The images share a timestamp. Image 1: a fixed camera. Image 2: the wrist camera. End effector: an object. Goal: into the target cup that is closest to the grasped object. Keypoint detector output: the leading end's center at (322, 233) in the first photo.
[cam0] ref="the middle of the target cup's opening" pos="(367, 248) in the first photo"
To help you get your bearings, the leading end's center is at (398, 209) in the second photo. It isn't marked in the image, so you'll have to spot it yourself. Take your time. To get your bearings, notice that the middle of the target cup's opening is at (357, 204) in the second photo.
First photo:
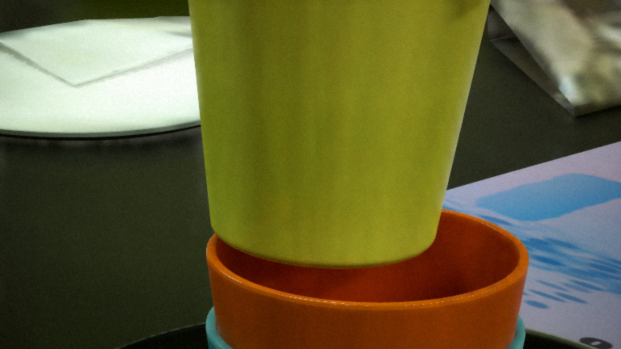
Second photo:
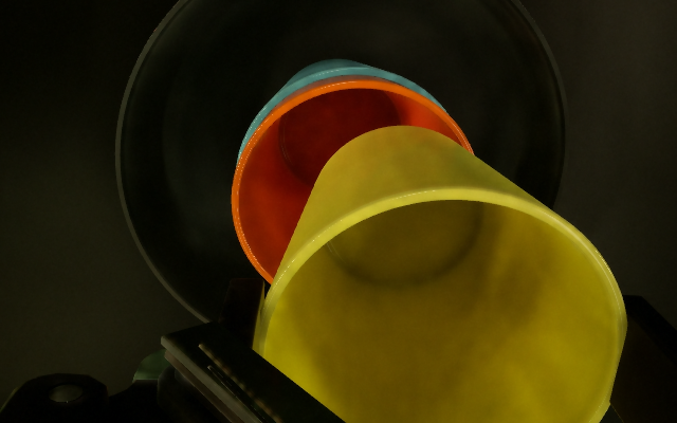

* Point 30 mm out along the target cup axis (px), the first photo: (370, 129)
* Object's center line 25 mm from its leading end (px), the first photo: (329, 135)
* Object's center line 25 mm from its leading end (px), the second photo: (407, 243)
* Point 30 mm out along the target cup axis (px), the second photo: (367, 244)
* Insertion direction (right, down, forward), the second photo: [-0.07, -0.37, 0.93]
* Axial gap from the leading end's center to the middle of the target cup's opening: 1.5 mm
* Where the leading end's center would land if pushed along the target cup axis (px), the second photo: (397, 207)
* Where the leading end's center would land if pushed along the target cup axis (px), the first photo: (322, 239)
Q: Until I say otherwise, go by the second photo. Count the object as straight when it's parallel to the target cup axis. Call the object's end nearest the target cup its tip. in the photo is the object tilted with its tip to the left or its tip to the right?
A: right
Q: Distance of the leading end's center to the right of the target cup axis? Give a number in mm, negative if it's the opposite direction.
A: 11.6
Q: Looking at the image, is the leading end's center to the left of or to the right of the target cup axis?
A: Right
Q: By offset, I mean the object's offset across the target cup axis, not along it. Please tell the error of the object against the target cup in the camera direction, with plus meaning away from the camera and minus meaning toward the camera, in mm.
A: +5.0 mm
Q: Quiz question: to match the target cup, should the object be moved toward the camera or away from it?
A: Toward it
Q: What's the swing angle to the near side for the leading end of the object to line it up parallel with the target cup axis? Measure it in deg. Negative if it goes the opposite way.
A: -0.6
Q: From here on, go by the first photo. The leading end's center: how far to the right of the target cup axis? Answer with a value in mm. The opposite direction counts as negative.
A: -11.1
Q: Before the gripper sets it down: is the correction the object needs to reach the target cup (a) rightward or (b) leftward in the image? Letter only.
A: a
